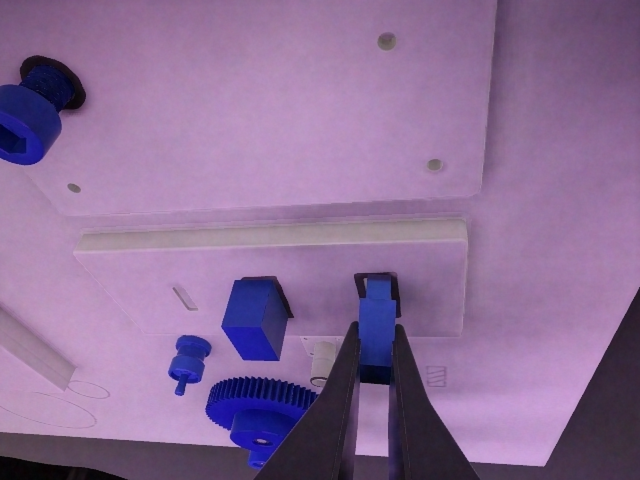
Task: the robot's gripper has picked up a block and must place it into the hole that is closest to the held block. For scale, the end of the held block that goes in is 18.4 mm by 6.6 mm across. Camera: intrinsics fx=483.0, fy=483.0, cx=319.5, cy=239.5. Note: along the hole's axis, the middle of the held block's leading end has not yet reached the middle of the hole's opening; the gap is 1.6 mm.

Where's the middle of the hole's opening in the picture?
(379,296)

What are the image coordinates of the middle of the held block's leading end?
(378,294)

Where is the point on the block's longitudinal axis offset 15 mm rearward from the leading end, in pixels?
(376,338)

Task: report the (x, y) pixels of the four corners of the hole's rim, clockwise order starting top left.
(362,278), (389,277), (393,314), (370,314)

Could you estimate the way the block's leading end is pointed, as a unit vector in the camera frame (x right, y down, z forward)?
[0.12, -0.72, 0.68]

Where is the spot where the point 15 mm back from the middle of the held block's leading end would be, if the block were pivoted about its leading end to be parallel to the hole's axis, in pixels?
(376,340)

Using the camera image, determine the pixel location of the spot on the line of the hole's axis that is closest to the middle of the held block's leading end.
(378,301)

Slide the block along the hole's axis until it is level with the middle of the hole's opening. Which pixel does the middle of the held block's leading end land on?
(378,290)

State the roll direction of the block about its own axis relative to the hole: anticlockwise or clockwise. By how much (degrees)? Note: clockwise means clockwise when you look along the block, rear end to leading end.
Clockwise, 6.7 deg

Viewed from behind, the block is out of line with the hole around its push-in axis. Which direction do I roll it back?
Counterclockwise

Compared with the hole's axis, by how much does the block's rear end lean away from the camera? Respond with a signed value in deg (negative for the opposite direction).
-3.7

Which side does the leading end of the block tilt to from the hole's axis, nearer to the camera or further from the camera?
Further

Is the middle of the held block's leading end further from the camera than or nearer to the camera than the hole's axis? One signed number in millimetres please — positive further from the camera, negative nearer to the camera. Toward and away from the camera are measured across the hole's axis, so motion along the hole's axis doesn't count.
-3.6
